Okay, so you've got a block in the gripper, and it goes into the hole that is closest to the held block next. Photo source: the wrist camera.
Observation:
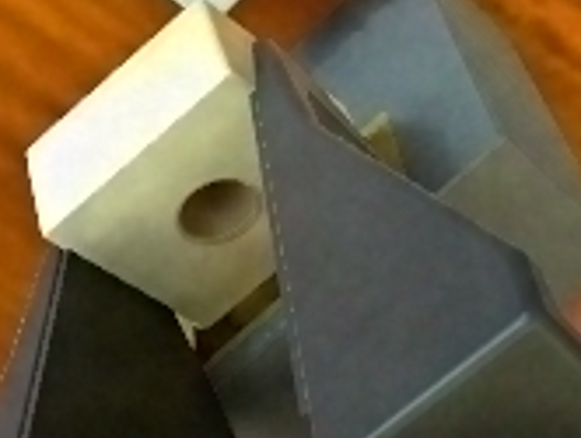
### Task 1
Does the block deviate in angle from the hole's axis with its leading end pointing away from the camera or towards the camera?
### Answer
Away
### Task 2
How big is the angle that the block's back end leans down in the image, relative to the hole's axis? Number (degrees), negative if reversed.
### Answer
6
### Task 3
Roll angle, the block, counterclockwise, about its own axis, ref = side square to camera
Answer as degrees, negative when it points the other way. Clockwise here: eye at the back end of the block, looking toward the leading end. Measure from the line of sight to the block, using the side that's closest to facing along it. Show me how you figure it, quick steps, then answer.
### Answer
Across its leading end, its midline runs from [192, 289] to [365, 143]
Square to the camera, that would run from [212, 321] to [340, 117]
So it's rolled about 26° clockwise
So: -26
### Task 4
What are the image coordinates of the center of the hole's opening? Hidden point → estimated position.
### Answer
[283, 249]
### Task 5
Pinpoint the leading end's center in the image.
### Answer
[278, 217]
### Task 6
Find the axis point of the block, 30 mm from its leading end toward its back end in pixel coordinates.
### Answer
[121, 112]
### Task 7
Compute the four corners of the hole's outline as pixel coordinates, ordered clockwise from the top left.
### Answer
[191, 290], [366, 134], [386, 203], [195, 370]
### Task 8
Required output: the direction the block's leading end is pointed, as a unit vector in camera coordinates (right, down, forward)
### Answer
[0.62, 0.56, 0.55]
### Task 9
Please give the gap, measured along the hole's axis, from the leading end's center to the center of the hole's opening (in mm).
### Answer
3.5 mm
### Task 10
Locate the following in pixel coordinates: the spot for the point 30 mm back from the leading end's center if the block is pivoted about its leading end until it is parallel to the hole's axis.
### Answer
[112, 72]
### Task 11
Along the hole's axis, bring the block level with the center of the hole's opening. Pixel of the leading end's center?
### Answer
[296, 233]
